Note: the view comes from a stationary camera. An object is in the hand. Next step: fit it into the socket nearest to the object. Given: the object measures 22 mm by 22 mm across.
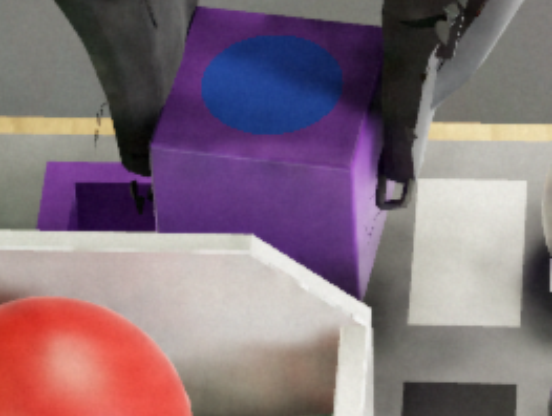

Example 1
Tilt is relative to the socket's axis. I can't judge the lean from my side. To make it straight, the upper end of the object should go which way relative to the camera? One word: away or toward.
away
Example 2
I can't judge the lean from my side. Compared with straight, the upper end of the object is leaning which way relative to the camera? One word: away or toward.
toward
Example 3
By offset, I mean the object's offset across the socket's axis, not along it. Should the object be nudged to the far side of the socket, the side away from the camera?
Yes
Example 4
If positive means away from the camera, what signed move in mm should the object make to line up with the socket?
+3 mm
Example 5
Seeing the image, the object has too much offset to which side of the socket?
The right
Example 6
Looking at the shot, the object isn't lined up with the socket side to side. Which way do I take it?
Left
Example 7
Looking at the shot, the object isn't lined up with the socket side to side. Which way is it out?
Right
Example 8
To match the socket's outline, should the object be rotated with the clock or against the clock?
against
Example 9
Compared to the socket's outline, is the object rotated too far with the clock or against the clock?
with
